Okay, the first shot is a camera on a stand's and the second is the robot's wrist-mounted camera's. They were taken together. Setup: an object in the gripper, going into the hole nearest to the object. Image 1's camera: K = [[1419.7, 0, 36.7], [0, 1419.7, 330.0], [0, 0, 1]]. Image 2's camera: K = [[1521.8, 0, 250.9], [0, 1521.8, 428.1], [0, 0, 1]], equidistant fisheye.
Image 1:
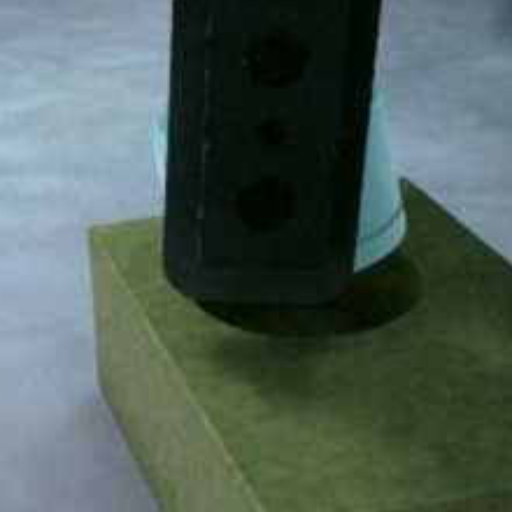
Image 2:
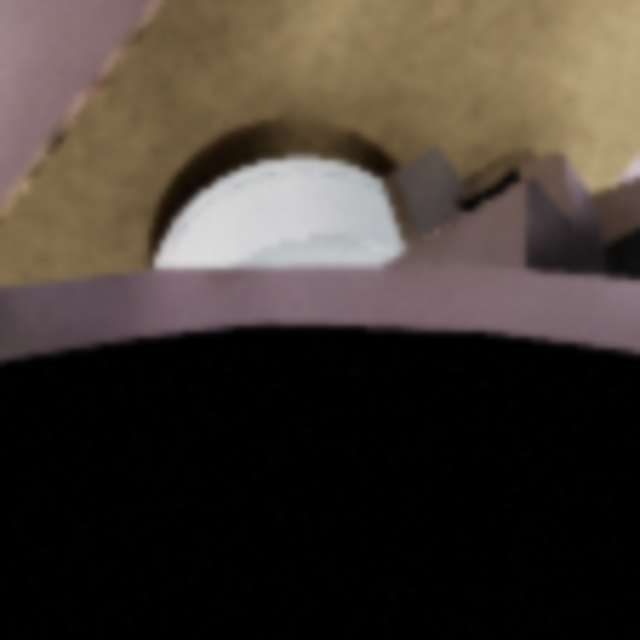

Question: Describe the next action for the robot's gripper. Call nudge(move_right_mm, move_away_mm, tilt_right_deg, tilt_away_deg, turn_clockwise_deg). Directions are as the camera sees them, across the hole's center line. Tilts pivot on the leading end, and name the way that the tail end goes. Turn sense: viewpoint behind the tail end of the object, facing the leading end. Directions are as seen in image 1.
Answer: nudge(1.9, -1.0, 10, -3, 0)
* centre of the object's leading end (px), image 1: (289, 244)
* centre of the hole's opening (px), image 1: (304, 281)
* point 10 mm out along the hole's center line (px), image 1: (304, 211)
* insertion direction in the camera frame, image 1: [0.08, 0.88, 0.47]
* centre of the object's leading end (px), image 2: (295, 291)
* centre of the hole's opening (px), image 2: (290, 259)
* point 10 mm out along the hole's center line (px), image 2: (297, 284)
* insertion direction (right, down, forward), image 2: [-0.05, -0.35, 0.93]
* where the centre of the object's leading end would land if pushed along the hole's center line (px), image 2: (291, 279)
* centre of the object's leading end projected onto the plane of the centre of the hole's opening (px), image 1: (289, 278)
